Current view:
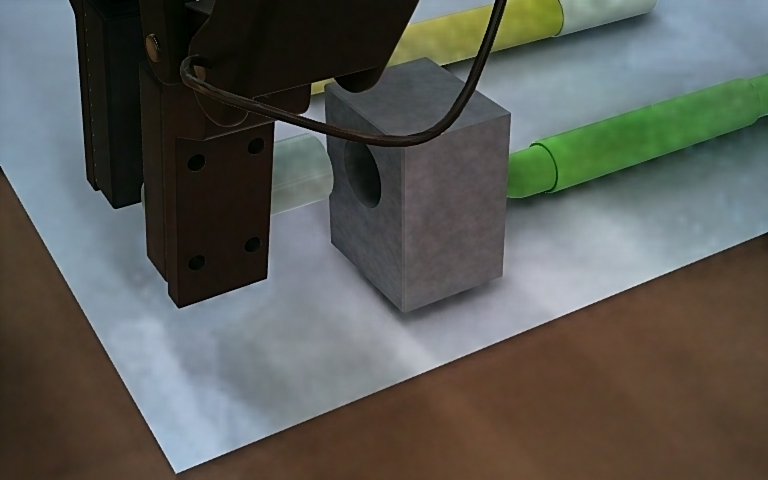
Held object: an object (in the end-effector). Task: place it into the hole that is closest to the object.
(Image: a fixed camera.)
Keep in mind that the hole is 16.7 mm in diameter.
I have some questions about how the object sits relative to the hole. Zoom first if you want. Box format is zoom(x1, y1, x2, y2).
zoom(200, 70, 390, 260)
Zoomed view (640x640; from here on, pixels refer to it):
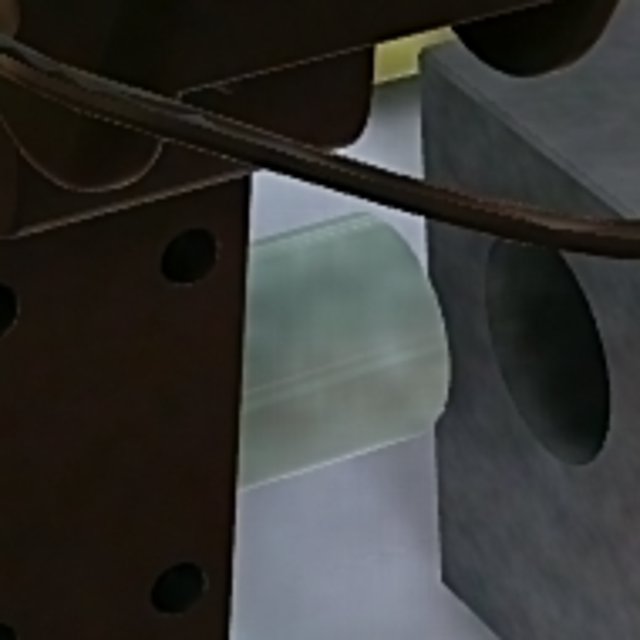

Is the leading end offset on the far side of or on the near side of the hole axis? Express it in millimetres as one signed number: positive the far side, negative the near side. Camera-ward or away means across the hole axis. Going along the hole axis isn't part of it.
0

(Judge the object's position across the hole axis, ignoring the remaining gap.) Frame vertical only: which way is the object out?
Toward the top

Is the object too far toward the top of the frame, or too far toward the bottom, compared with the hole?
Too far toward the top

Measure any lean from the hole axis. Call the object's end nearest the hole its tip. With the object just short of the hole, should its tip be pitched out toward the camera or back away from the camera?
Out toward the camera

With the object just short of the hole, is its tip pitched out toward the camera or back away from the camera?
Back away from the camera
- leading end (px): [390, 323]
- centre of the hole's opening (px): [546, 345]
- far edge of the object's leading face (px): [342, 338]
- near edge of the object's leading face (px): [441, 306]
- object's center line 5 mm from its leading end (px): [325, 342]
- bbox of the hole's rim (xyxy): [485, 224, 610, 464]
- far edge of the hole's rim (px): [496, 360]
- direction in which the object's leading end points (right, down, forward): [0.83, -0.29, 0.48]
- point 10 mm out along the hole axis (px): [414, 386]

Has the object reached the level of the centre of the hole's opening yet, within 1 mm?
no
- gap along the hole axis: 10 mm
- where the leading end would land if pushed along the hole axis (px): [525, 282]
